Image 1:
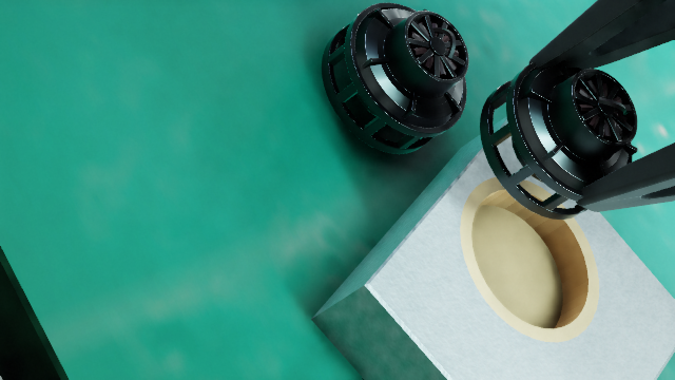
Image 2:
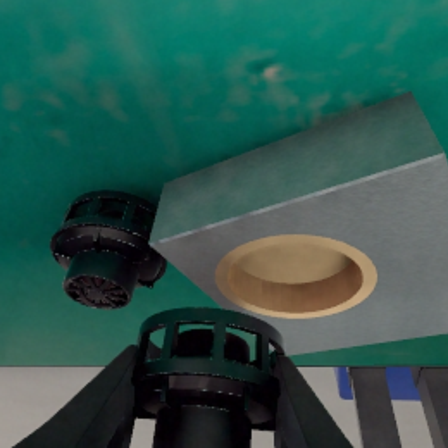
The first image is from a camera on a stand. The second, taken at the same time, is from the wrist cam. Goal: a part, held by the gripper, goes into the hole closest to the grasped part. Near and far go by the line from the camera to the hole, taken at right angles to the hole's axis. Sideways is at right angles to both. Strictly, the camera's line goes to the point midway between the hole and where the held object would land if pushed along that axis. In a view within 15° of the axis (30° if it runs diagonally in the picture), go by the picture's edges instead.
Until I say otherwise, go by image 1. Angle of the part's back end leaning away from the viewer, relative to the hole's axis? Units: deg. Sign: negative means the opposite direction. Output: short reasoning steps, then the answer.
If it were straight, the part would be seen about 50° from end-on
It's seen about 49° from end-on
Its back end leans 50 - 49 = 1° toward the viewer, so its leading end points away from the viewer
=> -1
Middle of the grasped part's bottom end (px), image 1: (538, 151)
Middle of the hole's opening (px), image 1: (531, 258)
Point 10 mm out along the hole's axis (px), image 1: (556, 242)
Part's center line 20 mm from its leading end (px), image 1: (589, 117)
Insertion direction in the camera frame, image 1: [-0.58, 0.41, 0.70]
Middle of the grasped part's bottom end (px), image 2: (211, 339)
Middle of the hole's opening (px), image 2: (293, 282)
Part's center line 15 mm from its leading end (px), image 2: (205, 406)
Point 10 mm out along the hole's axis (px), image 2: (296, 316)
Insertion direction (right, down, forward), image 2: [0.07, -0.65, 0.76]
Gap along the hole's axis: 17.1 mm
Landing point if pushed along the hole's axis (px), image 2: (217, 279)
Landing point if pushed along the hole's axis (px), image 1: (496, 178)
